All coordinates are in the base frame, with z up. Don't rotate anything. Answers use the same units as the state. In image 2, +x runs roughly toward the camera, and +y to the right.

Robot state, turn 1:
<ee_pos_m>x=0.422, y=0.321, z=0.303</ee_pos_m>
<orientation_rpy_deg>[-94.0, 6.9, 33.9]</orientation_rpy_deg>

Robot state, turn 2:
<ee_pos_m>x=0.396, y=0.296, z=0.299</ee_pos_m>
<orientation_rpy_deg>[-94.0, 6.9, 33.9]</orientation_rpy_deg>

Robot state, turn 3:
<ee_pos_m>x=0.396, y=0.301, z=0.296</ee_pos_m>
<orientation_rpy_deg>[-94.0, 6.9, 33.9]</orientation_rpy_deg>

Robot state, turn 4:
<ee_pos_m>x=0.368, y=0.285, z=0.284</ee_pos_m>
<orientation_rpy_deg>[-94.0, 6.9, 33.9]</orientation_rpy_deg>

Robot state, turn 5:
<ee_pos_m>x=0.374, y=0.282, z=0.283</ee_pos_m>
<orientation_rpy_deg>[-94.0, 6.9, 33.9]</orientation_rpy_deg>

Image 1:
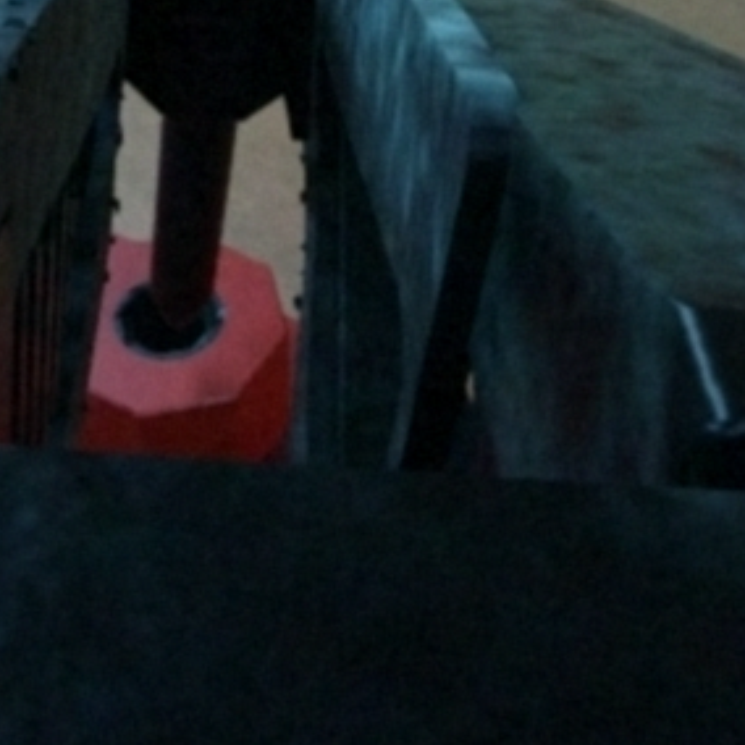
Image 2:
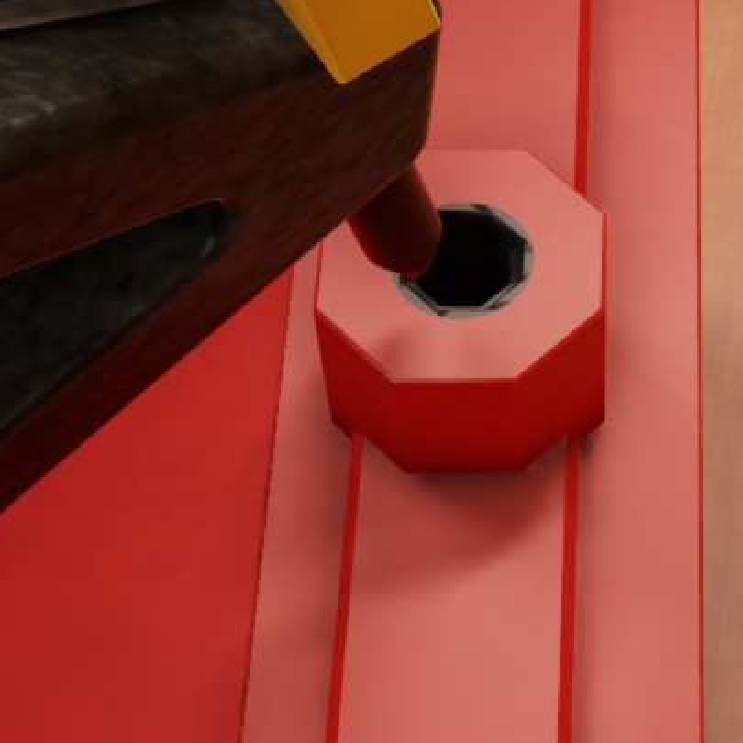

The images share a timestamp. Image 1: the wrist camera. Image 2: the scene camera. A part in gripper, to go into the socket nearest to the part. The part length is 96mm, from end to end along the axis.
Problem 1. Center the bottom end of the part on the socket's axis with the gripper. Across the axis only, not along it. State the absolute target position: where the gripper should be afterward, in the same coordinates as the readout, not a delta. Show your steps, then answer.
Now at x=0.374, y=0.282, z=0.283
Move by x=-0.004, y=0.003, z=0.000
x: 0.374 - 0.004 = 0.370
y: 0.282 + 0.003 = 0.285
z: 0.283 + 0.000 = 0.283
So: x=0.370, y=0.285, z=0.283
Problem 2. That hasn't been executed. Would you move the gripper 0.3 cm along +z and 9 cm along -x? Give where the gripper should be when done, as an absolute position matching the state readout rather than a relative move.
x=0.284, y=0.282, z=0.286
